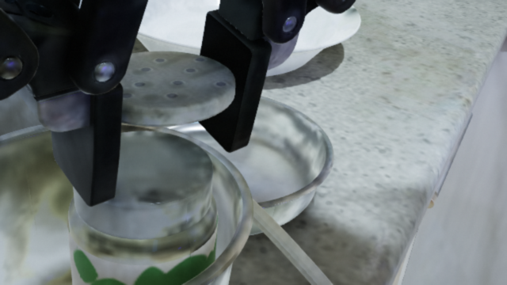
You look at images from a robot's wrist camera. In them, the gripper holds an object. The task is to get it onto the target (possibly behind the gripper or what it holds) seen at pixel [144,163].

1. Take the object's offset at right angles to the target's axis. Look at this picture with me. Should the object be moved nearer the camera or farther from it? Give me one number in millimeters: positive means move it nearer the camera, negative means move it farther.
-7 mm
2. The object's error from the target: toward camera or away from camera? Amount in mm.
Toward camera, 7 mm.
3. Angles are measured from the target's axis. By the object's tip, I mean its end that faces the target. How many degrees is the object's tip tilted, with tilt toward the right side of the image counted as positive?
3°
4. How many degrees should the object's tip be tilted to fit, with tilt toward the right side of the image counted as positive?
-3°
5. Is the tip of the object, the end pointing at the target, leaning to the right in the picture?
Yes
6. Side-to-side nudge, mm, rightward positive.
-5 mm
